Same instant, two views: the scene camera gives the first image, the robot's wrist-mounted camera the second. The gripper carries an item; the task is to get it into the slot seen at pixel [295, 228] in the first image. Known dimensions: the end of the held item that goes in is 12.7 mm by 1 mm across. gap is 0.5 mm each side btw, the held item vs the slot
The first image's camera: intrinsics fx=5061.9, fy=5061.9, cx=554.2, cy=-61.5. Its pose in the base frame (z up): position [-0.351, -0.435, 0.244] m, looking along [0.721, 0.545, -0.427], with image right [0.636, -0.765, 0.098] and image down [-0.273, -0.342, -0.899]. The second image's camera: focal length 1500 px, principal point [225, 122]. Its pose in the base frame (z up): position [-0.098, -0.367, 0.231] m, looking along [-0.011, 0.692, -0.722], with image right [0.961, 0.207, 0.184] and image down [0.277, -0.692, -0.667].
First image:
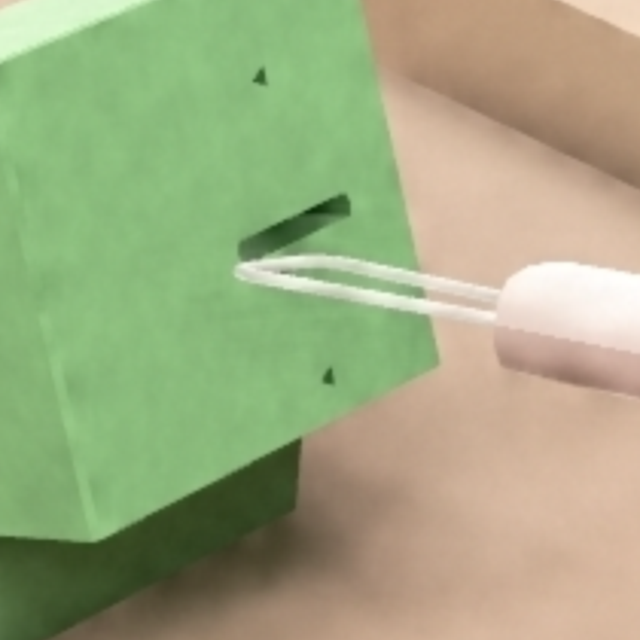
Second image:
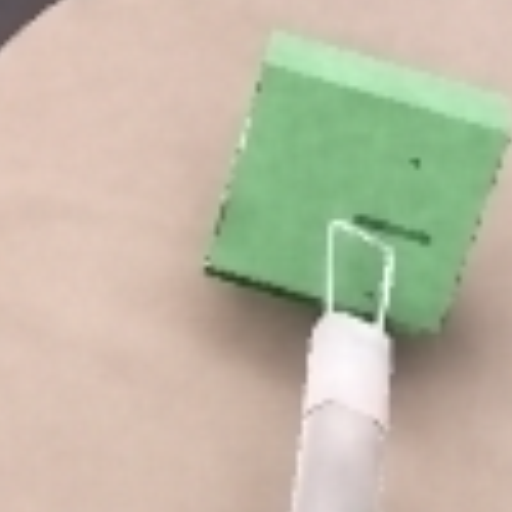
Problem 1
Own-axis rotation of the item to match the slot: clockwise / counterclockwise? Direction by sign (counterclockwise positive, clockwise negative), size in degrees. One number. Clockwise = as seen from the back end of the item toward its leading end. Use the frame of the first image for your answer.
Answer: 14.5
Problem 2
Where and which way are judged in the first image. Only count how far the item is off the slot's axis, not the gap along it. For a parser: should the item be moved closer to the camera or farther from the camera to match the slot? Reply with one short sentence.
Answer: It should be moved farther from the camera.
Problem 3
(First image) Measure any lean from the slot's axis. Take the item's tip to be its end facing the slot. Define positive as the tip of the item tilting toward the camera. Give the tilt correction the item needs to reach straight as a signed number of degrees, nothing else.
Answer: -4.7
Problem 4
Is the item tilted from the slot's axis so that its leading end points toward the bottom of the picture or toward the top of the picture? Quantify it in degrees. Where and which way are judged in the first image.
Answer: up, 8.2 deg
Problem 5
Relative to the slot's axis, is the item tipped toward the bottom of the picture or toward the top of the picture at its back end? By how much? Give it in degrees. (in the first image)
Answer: down, 8.2 deg
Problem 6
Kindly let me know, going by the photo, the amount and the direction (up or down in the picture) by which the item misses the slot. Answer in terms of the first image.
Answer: Down, 2.9 mm
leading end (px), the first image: [269, 263]
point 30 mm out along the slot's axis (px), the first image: [564, 231]
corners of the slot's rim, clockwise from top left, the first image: [235, 242], [347, 190], [353, 214], [241, 267]
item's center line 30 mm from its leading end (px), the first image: [557, 323]
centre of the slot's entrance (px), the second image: [392, 229]
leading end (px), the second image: [361, 232]
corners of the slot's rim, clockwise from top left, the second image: [355, 213], [433, 235], [430, 246], [351, 223]
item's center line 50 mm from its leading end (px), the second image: [342, 441]
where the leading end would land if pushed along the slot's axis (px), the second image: [362, 228]
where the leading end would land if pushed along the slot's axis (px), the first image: [258, 263]
